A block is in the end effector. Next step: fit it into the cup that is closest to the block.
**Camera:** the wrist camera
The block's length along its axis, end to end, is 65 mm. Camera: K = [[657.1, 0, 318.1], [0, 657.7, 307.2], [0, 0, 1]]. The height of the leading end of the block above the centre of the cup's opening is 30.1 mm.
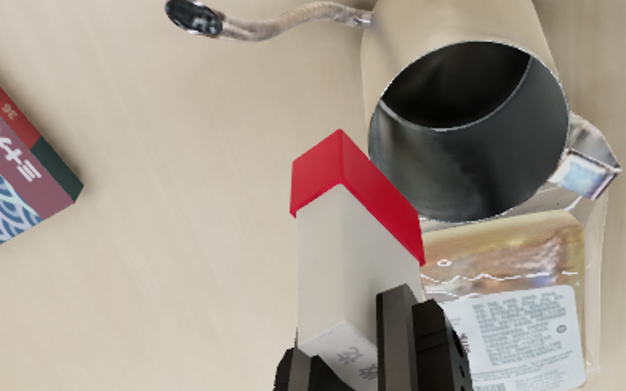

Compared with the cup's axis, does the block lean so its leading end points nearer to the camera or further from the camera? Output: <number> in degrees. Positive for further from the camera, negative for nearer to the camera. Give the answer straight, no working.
-8
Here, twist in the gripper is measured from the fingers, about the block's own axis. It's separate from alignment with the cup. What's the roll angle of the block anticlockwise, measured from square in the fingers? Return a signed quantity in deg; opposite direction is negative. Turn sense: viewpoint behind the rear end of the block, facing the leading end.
11
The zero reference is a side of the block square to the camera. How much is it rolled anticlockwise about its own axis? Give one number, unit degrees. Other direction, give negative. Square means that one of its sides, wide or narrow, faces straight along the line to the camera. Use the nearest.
34
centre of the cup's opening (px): [466, 140]
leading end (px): [357, 188]
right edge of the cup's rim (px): [568, 128]
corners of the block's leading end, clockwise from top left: [290, 161], [340, 126], [419, 213], [371, 241]
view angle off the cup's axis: 27 degrees
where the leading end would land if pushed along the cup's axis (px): [360, 140]
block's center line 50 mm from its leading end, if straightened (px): [350, 300]
